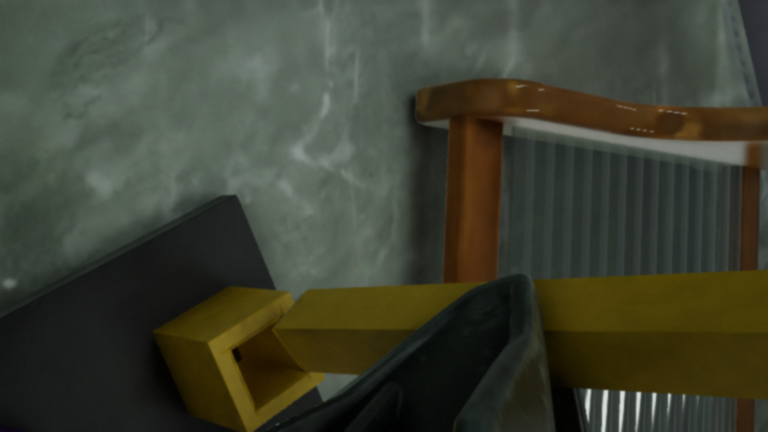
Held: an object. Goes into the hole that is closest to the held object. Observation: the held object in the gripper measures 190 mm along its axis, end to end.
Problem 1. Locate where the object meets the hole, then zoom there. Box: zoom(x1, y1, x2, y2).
zoom(160, 132, 460, 432)
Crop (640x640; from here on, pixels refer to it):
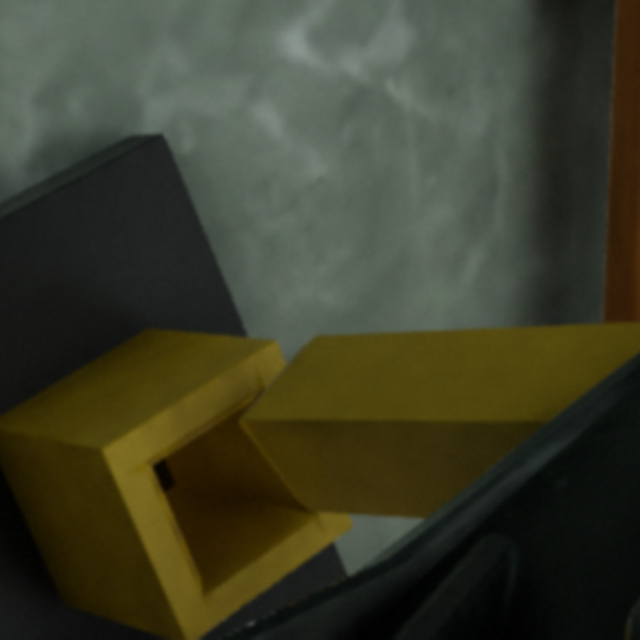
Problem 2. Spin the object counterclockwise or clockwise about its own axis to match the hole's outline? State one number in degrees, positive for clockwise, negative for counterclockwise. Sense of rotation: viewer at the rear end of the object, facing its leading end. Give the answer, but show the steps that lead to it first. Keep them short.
Across its leading end, its midline runs from (267, 380) to (329, 464)
Matched to the hole, that would run from (276, 372) to (320, 473)
So it's rolled about 14° counterclockwise
=> 14
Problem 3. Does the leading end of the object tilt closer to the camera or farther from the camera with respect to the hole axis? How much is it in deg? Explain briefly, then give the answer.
If it were straight, the object would be seen about 35° from end-on
It's seen about 38° from end-on
Its rear end leans 38 - 35 = 3° farther from the camera, so its leading end points closer to the camera
=> Closer, 3 deg
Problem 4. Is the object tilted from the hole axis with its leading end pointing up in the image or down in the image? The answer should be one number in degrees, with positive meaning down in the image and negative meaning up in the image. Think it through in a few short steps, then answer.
Leading end at (298, 423)
30 mm back along its center line: (482, 424)
If it were straight, that would be at (466, 448)
The difference has a component of 26.3 px up in the image
At about 10.01 px/mm, that's 26.3 / 10.01 = 2.6 mm
Its rear end leans asin(2.6 / 30) = 5° that way, so its leading end points down in the image
=> 5
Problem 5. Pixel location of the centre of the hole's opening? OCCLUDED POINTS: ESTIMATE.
(233, 490)
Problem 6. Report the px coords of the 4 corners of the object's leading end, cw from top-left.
(301, 341), (361, 424), (295, 506), (231, 421)
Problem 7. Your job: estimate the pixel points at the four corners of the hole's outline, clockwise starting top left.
(148, 464), (262, 391), (313, 514), (204, 591)
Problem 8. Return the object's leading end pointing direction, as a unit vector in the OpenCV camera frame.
[-0.69, 0.08, 0.72]
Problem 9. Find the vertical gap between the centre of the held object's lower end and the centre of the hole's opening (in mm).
12.2 mm
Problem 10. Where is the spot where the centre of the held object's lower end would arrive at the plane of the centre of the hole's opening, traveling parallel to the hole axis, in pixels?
(239, 414)
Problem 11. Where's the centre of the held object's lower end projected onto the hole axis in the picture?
(292, 502)
